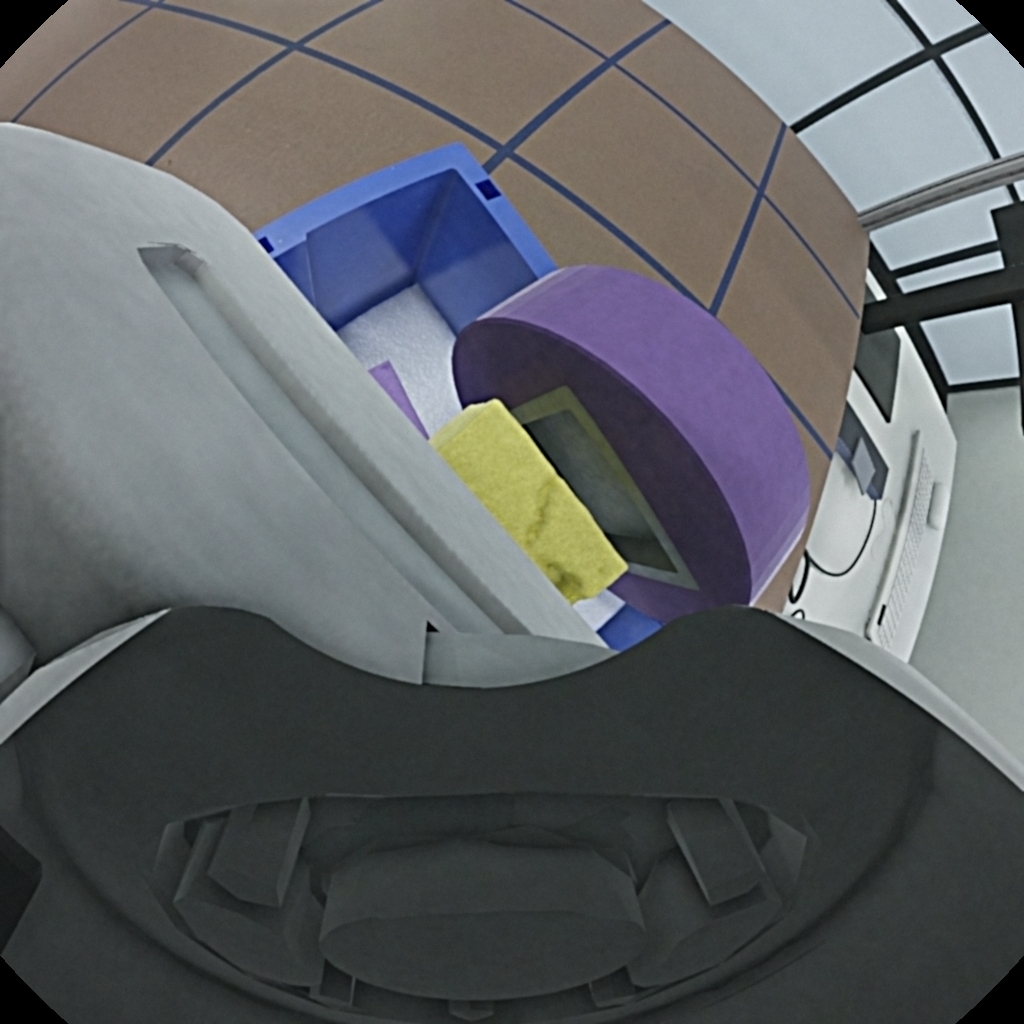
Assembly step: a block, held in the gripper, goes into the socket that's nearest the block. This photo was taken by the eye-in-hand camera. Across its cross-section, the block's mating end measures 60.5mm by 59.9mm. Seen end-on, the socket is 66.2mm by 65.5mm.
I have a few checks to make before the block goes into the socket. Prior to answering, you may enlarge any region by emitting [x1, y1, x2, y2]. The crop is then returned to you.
[280, 190, 780, 690]
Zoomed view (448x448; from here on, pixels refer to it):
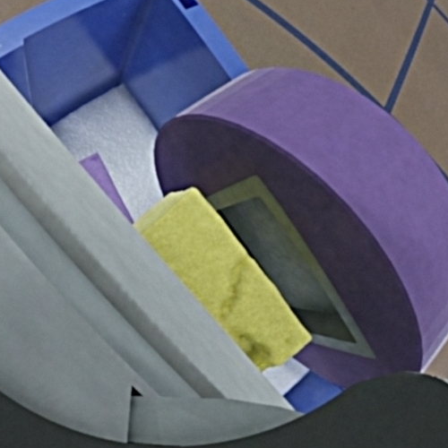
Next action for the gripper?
Tilt the block's rear end 12° towards the camera, pivoting on its leading end. Move the block 14.4 mm down in the image and 18.4 mm away from the camera. Then push it straight in.
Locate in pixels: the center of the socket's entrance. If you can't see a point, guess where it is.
[268, 274]
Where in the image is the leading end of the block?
[234, 253]
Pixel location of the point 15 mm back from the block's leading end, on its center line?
[202, 281]
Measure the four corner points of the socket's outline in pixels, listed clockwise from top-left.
[193, 218], [260, 195], [359, 344], [272, 324]
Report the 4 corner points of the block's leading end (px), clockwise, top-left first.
[170, 191], [196, 184], [316, 338], [256, 296]
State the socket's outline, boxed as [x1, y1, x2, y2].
[193, 195, 359, 344]
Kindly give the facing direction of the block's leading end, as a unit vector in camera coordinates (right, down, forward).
[0.76, -0.65, 0.03]
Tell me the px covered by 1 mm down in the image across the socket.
2.5
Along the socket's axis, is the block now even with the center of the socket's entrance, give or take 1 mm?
No
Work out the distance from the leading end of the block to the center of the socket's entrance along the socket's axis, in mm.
11.7 mm
